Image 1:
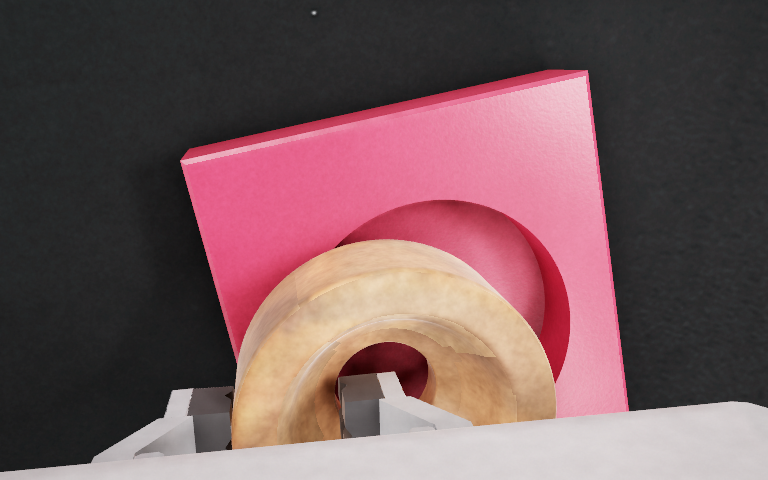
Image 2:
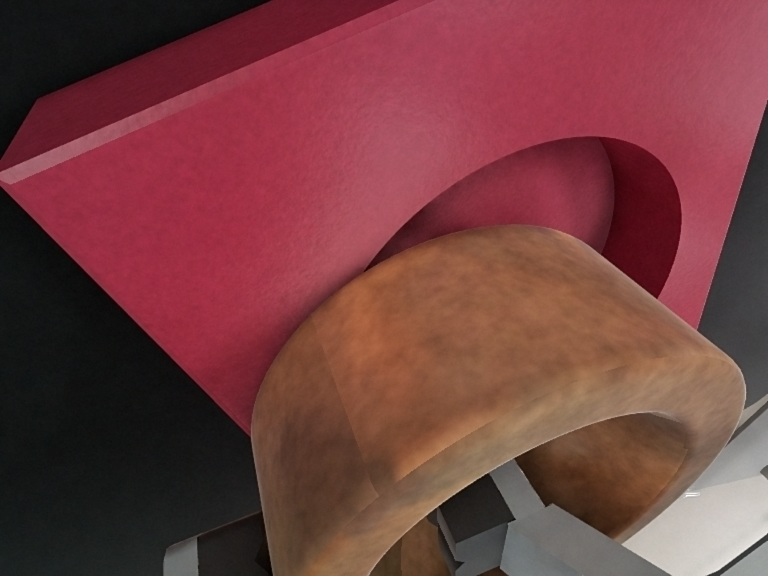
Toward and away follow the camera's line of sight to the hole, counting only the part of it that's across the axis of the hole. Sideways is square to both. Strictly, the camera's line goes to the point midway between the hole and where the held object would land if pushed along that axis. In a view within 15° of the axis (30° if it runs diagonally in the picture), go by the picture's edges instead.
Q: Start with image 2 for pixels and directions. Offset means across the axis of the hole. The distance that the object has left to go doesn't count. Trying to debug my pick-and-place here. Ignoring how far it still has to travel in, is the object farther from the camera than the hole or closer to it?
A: Farther
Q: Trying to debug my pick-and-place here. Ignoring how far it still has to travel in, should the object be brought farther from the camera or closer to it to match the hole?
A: Closer
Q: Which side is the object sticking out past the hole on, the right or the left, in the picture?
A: left
